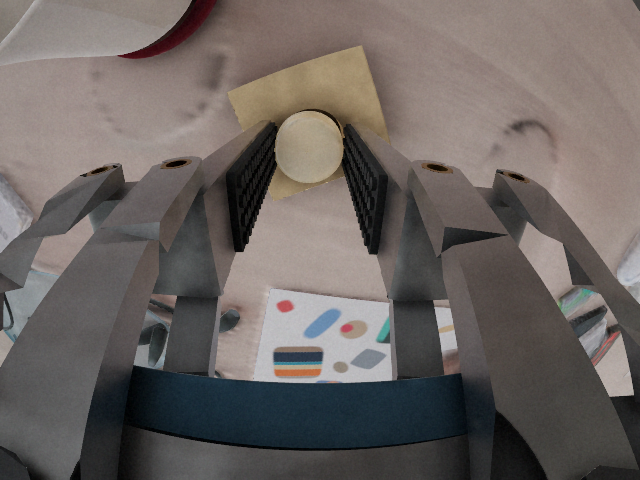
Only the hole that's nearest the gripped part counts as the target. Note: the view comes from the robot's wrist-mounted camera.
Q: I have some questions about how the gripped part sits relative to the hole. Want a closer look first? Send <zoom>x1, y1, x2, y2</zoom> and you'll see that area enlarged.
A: <zoom>250, 70, 380, 200</zoom>
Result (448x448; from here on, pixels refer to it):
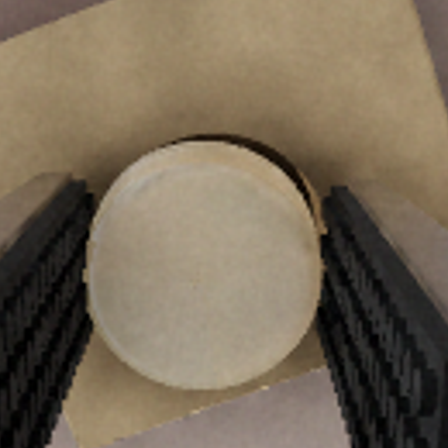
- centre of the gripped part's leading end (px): [203, 249]
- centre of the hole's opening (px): [214, 245]
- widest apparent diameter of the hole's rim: 228 px
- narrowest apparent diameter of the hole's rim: 218 px
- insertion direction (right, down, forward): [-0.09, -0.50, 0.86]
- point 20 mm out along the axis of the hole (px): [225, 278]
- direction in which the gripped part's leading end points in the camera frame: [-0.02, -0.53, 0.85]
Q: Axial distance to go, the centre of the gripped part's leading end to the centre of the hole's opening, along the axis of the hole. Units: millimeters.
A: Unclear when looking along the axis: about 0 to 10 mm. A side view would settle it.
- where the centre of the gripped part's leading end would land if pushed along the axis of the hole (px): [202, 247]
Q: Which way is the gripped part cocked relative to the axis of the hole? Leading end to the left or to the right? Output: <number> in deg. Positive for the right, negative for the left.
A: 4
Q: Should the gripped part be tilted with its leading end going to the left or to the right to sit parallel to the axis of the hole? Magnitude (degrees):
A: left, 4 deg
